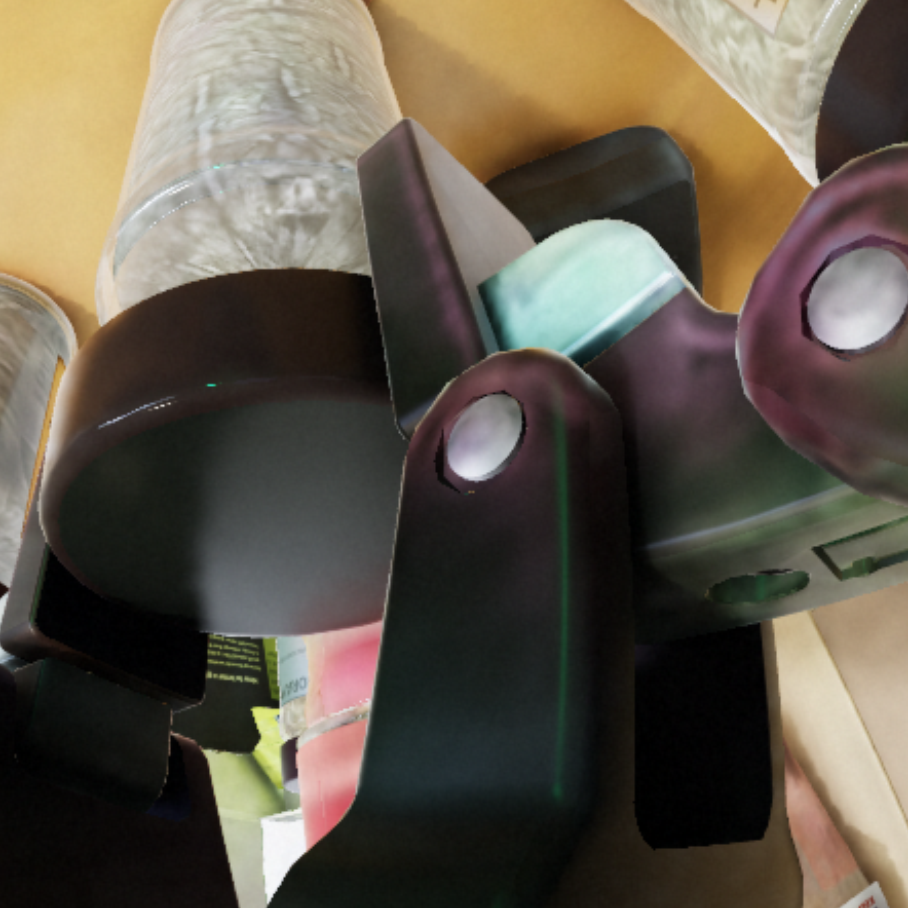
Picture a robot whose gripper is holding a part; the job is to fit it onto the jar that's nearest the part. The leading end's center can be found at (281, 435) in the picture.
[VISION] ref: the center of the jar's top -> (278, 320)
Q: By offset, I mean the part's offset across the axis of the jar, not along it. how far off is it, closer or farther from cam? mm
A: closer, 2.1 mm
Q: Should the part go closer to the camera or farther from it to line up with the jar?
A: Farther
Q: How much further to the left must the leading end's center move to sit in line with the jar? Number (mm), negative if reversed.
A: -0.4
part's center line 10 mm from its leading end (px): (288, 518)
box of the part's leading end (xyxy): [57, 265, 501, 546]
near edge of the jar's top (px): (271, 165)
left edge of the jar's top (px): (96, 325)
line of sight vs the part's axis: 52°
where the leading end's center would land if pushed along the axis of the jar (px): (274, 307)
